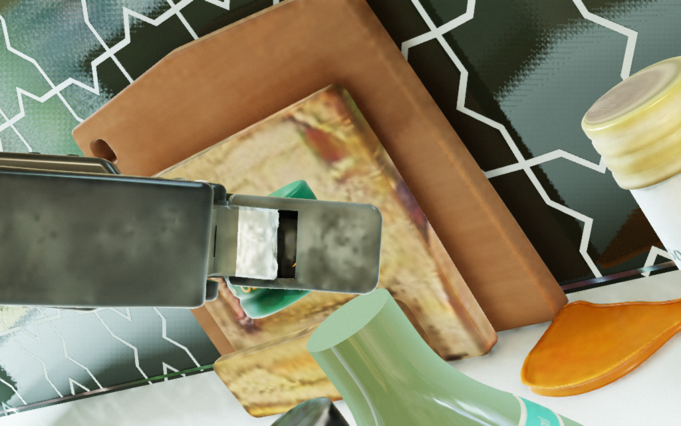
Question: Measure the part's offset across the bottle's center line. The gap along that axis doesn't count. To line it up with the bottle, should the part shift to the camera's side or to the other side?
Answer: the camera's side

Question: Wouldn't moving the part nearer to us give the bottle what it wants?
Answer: Yes

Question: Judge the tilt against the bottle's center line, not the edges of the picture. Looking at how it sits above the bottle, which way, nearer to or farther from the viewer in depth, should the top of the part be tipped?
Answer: Toward the viewer

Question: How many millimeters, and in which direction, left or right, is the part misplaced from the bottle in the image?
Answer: 4.6 mm, left

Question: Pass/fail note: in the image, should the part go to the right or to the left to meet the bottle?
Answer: To the right

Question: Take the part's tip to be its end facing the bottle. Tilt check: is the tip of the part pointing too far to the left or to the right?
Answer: left

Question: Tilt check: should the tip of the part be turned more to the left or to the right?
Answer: right
